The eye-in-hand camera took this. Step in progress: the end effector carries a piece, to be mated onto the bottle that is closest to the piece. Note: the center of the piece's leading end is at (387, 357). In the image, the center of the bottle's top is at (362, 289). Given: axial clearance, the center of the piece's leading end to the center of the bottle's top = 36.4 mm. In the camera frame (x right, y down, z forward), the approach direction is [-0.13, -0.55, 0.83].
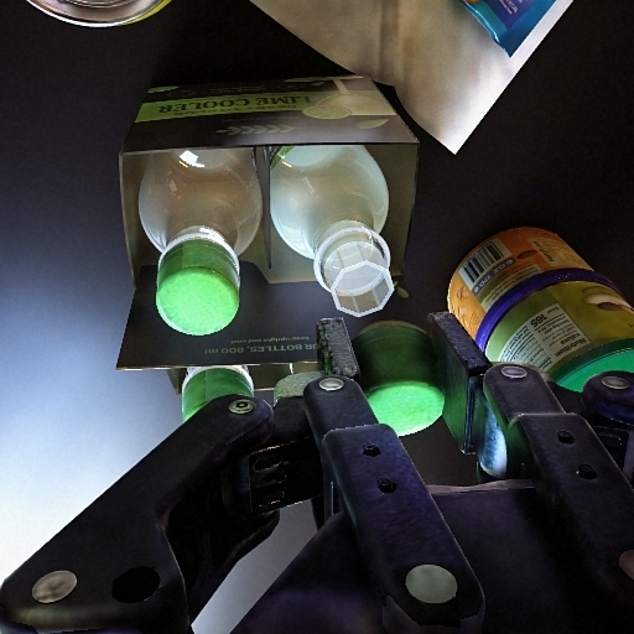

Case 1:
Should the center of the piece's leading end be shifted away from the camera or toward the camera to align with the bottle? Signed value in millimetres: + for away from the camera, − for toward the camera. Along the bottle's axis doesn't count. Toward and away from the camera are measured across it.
0
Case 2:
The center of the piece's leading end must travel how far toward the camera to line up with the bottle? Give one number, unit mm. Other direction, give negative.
0
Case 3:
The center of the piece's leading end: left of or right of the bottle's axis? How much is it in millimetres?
0 mm
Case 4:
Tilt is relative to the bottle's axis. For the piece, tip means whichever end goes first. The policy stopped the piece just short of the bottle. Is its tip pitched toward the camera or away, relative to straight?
Its tip is pitched toward the camera.
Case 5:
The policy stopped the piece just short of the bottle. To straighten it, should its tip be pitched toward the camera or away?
Its tip should be pitched away from the camera.
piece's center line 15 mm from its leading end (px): (396, 402)
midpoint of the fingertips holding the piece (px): (385, 347)
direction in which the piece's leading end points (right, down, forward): [-0.08, -0.72, 0.69]
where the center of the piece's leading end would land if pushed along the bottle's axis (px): (361, 288)
